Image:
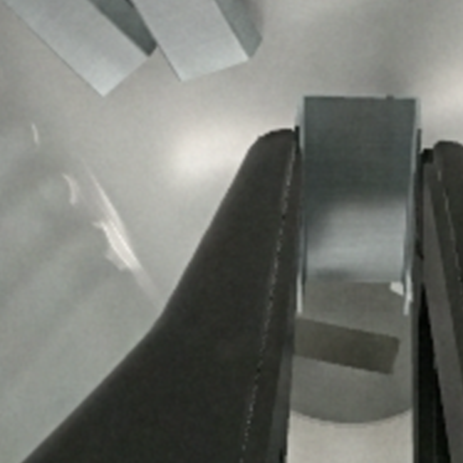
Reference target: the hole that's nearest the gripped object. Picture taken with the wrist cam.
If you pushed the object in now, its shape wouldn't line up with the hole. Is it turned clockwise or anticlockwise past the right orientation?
It's turned anticlockwise past it.
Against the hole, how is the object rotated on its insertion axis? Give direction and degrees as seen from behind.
Anticlockwise 9°
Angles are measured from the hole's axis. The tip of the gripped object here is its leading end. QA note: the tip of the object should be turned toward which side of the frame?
Left
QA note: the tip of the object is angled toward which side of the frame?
Right
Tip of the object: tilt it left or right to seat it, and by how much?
Left by 6°
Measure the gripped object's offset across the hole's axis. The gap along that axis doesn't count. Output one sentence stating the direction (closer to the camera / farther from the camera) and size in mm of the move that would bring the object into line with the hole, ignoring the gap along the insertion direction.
Move it 2.1 mm closer to the camera.
